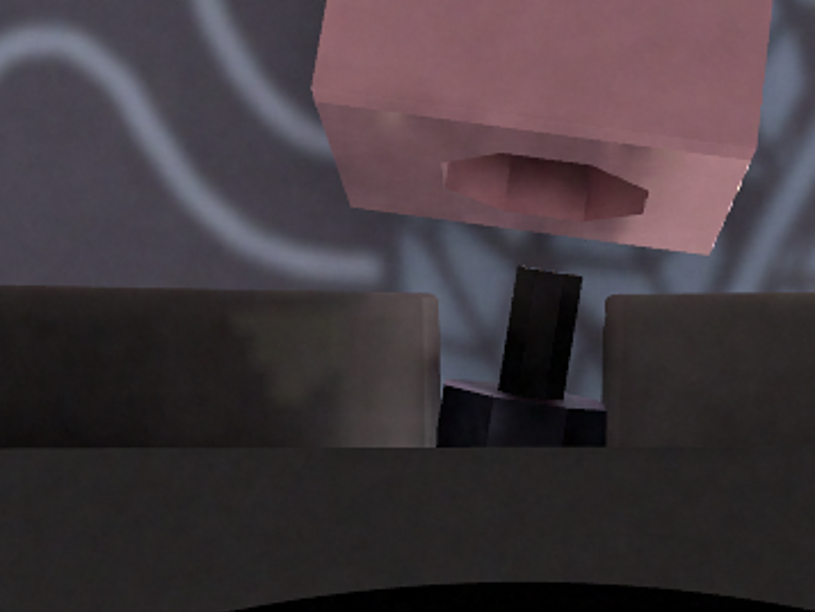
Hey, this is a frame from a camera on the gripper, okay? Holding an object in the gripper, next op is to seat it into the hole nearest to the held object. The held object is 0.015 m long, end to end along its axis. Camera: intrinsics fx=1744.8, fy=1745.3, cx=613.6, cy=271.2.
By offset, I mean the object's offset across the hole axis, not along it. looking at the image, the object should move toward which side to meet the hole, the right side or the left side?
the left side
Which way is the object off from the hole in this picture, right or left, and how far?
Right, 0.9 mm
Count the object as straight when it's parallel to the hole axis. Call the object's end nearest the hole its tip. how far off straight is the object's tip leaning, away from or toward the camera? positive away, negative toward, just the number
-14°
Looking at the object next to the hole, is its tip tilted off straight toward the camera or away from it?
Its tip is tilted off toward the camera.
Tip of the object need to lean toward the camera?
No
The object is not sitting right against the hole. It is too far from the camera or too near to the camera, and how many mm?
Too far from the camera, by 5.9 mm.
